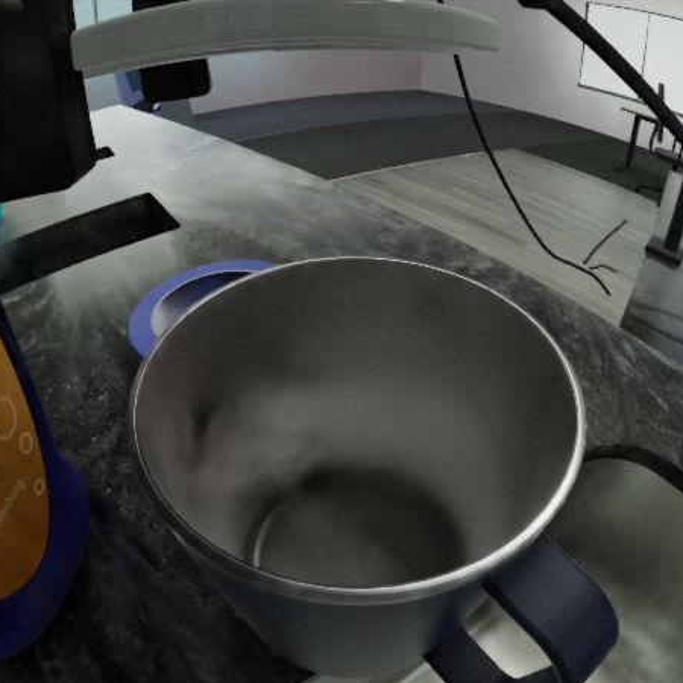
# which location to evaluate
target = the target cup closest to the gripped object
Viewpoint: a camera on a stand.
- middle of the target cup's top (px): [357, 364]
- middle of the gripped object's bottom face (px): [255, 51]
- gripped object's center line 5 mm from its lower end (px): [255, 29]
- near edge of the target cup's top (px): [404, 598]
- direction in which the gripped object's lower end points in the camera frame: [-0.01, 0.80, 0.60]
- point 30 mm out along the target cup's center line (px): [359, 213]
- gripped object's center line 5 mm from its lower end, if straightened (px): [254, 29]
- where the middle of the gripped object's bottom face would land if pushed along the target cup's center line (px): [272, 272]
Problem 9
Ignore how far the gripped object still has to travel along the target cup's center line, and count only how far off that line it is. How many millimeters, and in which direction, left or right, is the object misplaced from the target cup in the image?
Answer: 16.9 mm, left
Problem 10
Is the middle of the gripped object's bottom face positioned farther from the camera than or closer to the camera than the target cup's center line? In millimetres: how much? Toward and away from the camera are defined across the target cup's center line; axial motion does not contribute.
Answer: 36.9 mm farther
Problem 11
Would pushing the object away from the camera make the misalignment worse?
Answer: Yes
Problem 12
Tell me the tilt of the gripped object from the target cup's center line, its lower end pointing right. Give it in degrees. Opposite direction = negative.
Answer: 0
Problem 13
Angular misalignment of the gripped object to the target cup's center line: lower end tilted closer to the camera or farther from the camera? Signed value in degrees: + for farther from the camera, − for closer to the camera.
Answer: 0
